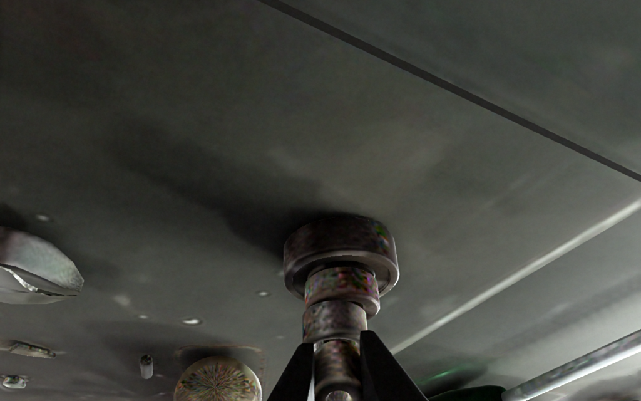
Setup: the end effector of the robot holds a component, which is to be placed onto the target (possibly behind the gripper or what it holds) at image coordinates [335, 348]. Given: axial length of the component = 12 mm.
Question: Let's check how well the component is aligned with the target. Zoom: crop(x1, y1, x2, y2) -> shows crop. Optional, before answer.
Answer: crop(250, 251, 400, 401)
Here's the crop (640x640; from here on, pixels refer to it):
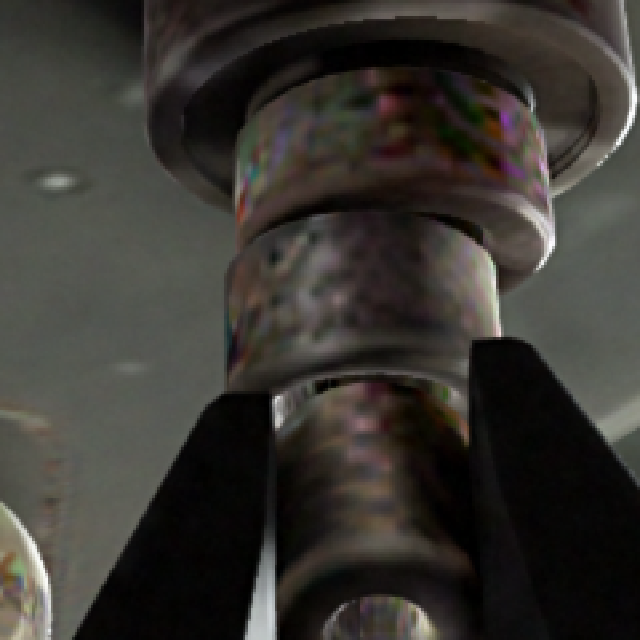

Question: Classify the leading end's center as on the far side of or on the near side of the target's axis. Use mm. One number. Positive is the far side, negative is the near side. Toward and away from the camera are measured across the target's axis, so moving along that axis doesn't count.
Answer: -4.7

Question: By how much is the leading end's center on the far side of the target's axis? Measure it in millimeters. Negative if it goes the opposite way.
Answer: -4.7

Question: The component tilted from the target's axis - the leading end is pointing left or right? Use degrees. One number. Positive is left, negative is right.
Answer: 0

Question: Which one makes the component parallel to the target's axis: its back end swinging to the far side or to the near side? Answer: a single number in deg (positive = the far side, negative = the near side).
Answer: 25

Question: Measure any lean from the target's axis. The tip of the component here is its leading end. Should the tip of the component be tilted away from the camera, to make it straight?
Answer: No

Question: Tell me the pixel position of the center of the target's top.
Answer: [366, 413]

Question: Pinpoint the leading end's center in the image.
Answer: [372, 452]

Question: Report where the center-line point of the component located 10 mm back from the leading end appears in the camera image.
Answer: [380, 600]

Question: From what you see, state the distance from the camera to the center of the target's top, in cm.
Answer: 12.8 cm

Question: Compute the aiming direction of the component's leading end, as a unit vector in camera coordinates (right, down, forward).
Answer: [-0.01, -0.45, 0.89]

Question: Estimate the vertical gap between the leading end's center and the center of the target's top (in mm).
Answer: 4.0

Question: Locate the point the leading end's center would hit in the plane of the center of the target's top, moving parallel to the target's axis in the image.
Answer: [368, 380]

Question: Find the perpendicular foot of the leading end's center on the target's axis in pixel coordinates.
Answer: [370, 484]

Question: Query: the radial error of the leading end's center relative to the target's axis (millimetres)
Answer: 4.7
